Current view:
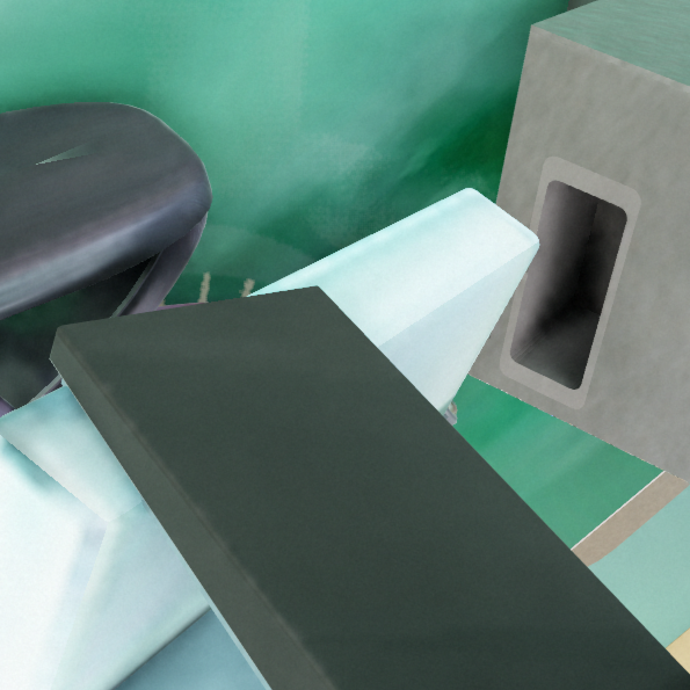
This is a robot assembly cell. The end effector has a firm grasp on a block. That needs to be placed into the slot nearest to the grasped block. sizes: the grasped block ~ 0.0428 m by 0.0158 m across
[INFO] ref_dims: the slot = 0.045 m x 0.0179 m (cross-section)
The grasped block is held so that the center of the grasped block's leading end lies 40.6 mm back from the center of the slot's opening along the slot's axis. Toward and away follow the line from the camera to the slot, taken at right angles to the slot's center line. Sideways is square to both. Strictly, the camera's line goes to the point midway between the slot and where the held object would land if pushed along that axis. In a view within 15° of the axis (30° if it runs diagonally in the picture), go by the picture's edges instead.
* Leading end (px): [456, 306]
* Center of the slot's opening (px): [564, 289]
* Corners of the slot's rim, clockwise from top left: [549, 176], [629, 211], [578, 392], [508, 358]
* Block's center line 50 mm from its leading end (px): [265, 435]
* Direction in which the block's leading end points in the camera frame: [0.39, -0.37, 0.84]
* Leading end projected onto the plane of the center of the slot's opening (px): [562, 228]
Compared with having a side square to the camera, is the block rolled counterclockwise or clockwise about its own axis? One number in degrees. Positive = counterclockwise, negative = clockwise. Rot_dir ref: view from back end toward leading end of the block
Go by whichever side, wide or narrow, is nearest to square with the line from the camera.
23
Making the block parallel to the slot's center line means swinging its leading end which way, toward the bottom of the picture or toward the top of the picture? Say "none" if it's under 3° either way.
none
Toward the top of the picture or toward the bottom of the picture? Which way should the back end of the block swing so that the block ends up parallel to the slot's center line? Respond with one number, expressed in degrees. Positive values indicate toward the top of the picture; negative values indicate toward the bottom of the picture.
-1
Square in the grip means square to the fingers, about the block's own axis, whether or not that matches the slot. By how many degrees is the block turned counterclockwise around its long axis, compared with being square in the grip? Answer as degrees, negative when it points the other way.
-1
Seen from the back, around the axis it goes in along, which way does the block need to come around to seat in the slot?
Counterclockwise
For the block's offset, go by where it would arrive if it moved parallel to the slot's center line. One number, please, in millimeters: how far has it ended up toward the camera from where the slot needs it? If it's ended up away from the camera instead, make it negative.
+8.9 mm
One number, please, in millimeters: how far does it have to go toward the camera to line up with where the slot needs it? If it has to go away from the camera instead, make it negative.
-8.9 mm
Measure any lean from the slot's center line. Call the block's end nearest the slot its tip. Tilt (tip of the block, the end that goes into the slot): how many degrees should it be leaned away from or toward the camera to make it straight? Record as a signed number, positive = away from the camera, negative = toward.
-4°
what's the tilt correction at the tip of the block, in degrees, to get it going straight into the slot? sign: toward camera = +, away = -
+4°
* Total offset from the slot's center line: 13.5 mm
